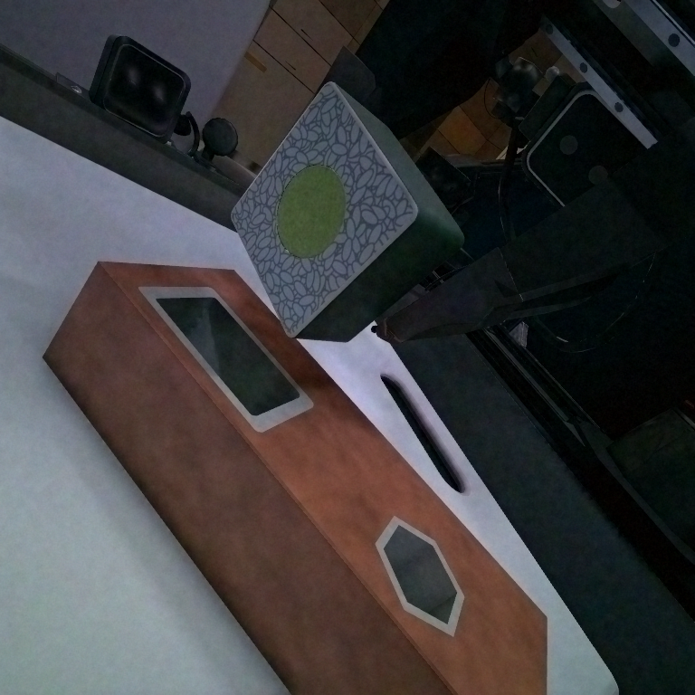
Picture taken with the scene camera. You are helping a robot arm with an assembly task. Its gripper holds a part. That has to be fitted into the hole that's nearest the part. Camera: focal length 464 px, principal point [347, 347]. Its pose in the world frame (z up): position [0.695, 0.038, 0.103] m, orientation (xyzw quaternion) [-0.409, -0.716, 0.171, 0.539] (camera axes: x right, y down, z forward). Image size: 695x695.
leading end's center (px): [287, 281]
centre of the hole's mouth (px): [232, 350]
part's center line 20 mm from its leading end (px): [344, 223]
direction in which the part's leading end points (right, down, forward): [-0.68, 0.56, 0.46]
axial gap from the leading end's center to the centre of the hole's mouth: 24.1 mm
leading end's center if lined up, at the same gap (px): [286, 280]
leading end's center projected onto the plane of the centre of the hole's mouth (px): [232, 350]
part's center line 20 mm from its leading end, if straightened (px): [339, 214]
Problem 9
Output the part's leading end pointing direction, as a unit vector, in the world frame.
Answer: [-0.14, -0.09, -0.99]
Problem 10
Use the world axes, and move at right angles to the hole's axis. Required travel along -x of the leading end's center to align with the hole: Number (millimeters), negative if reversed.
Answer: 0.0
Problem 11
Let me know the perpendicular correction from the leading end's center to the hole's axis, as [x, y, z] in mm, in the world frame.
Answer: [0.0, -0.1, 0.0]
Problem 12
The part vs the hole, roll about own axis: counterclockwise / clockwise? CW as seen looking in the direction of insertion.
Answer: clockwise
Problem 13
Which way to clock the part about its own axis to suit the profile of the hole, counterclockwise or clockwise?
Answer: counterclockwise
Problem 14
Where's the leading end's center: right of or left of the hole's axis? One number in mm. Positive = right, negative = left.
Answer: 0.1
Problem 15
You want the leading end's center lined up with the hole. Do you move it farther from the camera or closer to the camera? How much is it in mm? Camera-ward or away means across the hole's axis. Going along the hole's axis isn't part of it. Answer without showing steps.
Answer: 0.0 mm
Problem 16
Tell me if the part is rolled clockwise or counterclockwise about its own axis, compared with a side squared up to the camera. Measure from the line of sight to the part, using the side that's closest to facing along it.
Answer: clockwise
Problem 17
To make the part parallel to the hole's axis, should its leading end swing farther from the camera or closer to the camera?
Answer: closer
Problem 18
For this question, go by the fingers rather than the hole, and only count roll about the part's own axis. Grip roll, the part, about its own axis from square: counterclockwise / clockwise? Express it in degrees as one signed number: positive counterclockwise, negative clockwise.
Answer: -16
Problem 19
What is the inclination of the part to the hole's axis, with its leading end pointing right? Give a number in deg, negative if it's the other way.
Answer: -5
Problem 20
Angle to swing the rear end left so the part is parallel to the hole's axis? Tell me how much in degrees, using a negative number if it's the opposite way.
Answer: 5
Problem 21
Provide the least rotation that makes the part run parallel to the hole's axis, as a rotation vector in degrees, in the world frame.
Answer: [5, -8, 0]
